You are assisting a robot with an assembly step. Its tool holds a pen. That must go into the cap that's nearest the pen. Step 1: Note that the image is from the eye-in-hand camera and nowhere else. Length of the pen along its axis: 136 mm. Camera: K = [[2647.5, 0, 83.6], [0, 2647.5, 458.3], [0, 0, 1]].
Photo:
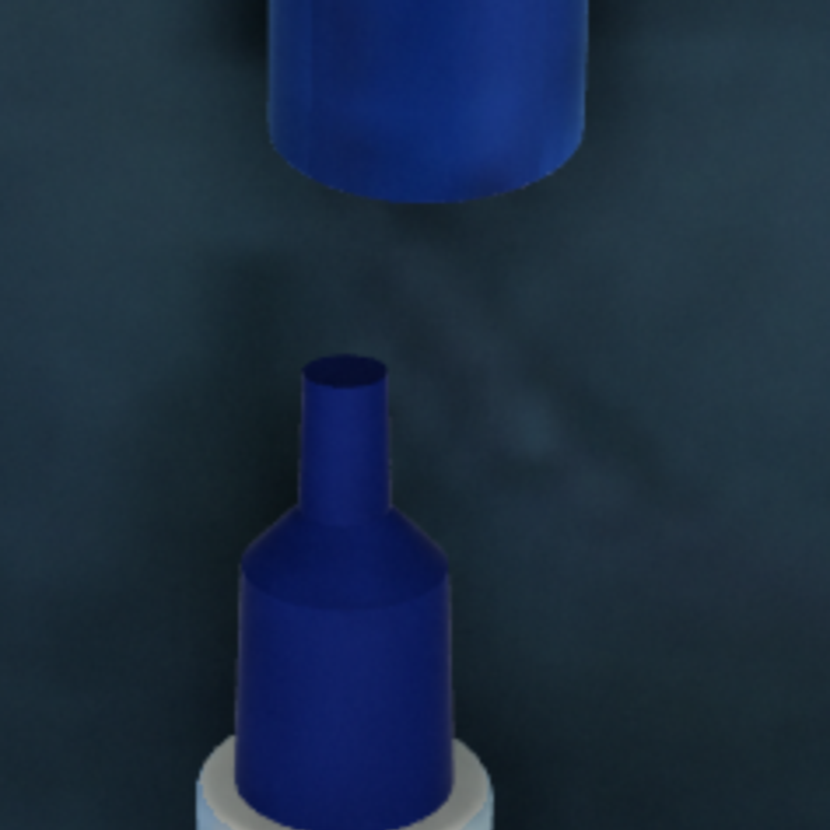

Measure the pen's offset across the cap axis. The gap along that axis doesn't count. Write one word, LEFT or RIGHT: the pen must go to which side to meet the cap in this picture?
RIGHT
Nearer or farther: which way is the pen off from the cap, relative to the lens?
Nearer
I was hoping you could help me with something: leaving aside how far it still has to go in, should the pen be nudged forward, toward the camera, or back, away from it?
back
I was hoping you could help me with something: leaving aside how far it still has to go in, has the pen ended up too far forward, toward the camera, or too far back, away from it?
forward
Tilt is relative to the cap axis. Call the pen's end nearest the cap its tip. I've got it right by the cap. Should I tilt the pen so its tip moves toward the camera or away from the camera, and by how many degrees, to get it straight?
Tip toward the camera, 11°
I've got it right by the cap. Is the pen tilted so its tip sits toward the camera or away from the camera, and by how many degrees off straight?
Tip away from the camera, 11°
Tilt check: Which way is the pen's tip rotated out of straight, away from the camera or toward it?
The tip is rotated 11° away from the camera.
